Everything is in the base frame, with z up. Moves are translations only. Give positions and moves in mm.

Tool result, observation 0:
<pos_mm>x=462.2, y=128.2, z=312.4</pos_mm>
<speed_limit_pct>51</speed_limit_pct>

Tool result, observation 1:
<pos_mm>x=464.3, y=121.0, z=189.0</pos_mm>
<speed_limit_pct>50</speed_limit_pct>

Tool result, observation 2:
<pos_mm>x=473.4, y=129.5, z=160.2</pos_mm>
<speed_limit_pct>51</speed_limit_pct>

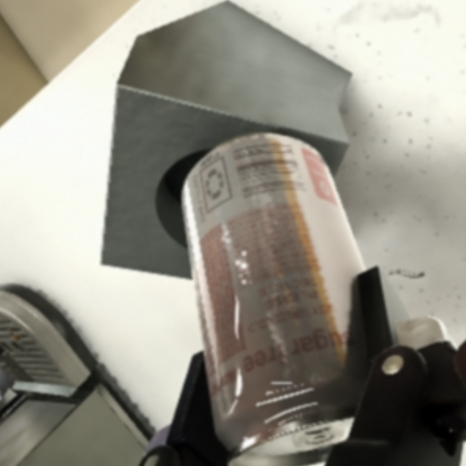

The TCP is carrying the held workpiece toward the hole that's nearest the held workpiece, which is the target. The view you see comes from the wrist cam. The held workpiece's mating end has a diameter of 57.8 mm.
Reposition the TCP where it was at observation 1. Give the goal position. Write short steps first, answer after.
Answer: Now at x=473.4, y=129.5, z=160.2
Move by x=-9.1, y=-8.5, z=28.8
x: 473.4 - 9.1 = 464.3
y: 129.5 - 8.5 = 121.0
z: 160.2 + 28.8 = 189.0
So: x=464.3, y=121.0, z=189.0
